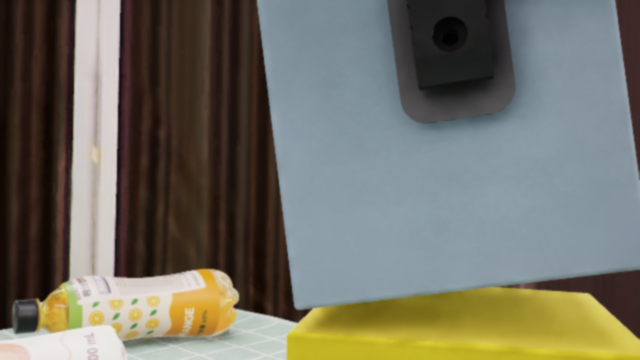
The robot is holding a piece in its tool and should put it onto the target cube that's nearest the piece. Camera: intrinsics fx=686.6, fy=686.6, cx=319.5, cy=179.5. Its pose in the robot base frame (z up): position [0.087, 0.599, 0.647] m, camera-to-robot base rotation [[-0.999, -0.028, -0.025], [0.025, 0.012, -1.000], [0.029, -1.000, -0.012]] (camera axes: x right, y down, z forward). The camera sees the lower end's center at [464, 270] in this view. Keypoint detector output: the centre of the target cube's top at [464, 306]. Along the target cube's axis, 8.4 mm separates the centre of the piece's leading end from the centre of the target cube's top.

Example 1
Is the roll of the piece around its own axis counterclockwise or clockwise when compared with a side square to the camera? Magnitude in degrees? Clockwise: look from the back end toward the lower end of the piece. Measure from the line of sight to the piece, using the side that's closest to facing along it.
clockwise, 1°
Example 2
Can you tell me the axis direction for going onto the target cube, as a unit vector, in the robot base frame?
[0.00, 0.00, -1.00]
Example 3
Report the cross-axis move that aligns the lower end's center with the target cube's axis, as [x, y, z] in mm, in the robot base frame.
[0.2, 1.7, 0.0]
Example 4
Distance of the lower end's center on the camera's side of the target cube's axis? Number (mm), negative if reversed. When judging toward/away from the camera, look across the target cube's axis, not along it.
-1.7
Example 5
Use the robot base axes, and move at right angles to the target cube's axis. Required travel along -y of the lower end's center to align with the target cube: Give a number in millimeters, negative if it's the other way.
-1.7
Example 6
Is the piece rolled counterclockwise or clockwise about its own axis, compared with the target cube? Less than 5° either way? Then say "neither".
neither
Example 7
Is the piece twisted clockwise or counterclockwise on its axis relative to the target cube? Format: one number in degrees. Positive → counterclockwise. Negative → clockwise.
0
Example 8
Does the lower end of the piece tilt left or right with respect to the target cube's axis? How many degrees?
right, 10°
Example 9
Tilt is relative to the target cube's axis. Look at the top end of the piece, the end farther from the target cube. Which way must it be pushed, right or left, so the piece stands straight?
Right
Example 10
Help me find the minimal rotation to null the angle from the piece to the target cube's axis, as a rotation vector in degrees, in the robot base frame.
[-2, -9, 0]
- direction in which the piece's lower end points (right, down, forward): [0.13, 0.99, -0.02]
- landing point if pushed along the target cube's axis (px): [463, 304]
